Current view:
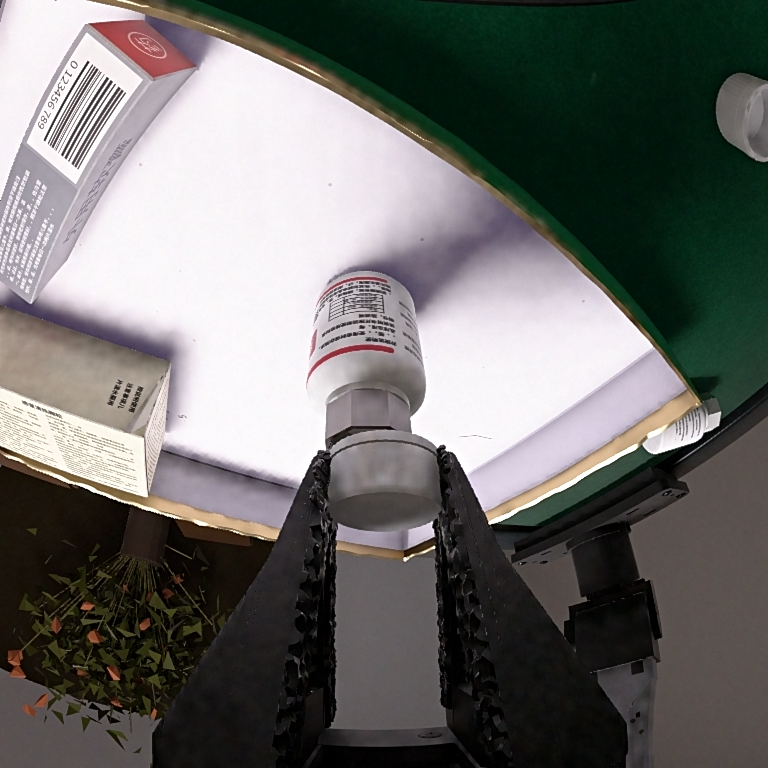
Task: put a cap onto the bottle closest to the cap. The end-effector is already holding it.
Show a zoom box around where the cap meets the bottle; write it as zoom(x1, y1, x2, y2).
zoom(280, 370, 480, 570)
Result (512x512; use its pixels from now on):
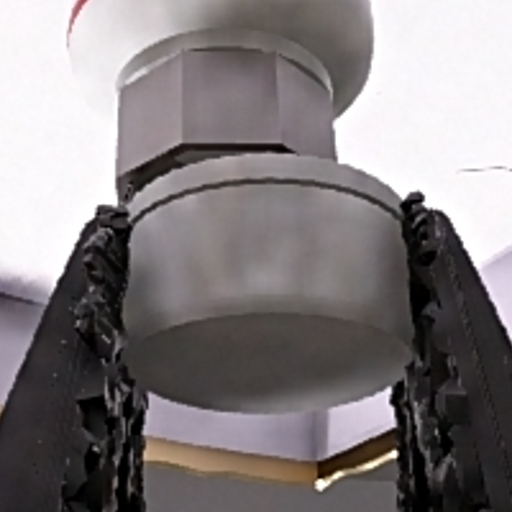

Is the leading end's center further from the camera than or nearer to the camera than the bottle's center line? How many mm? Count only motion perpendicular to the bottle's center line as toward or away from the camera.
0.0 mm
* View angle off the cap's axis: 61°
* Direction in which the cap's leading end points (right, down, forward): [-0.01, -0.76, 0.65]

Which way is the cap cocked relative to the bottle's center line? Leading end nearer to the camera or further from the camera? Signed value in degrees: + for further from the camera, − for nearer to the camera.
0
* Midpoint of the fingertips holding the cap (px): [266, 232]
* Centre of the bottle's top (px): [225, 203]
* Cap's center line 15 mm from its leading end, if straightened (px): [274, 367]
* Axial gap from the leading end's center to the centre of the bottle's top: 3.5 mm
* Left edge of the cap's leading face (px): [121, 231]

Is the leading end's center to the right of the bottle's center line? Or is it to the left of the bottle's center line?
Right

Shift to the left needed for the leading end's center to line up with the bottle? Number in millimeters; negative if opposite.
+4.1
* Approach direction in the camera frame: [-0.05, -0.77, 0.64]
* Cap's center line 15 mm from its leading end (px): [268, 367]
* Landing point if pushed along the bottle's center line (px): [264, 201]
